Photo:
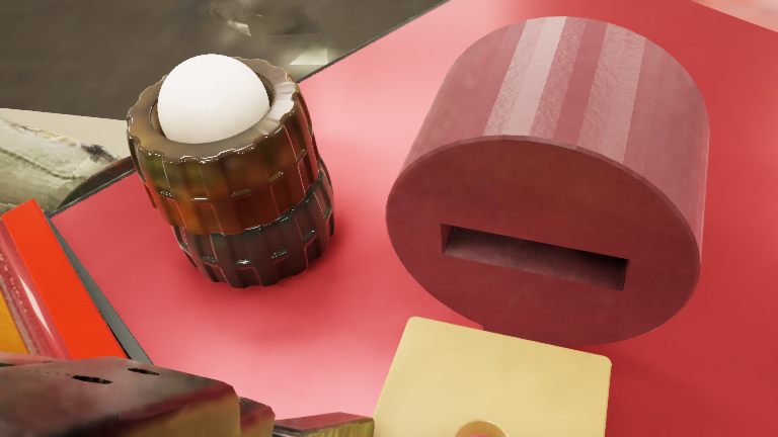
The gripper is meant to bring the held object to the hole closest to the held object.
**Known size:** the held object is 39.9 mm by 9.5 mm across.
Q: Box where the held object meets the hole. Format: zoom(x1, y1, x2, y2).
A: zoom(358, 17, 778, 437)
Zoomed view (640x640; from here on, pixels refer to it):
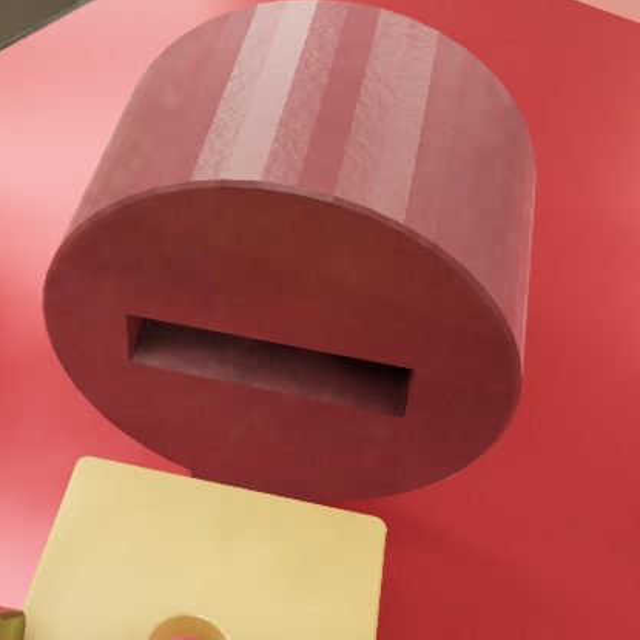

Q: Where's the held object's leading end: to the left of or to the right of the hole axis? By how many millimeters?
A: Right, 0.2 mm

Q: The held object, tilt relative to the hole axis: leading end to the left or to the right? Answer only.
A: Left

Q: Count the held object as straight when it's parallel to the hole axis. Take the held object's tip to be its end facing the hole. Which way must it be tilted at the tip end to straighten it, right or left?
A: right

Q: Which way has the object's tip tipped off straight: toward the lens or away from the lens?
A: Away from the lens, by 5°.

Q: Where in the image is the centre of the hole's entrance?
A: (262, 365)

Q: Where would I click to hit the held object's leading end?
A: (225, 506)

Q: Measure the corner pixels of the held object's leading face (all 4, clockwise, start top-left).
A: (79, 452), (387, 517), (375, 561), (82, 496)

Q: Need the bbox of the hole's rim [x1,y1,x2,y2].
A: [125, 313, 416, 418]

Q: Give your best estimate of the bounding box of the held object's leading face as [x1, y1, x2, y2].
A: [79, 452, 387, 561]

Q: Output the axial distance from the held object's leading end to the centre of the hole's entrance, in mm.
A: 24.9 mm

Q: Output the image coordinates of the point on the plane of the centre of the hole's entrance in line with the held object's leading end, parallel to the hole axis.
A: (264, 364)
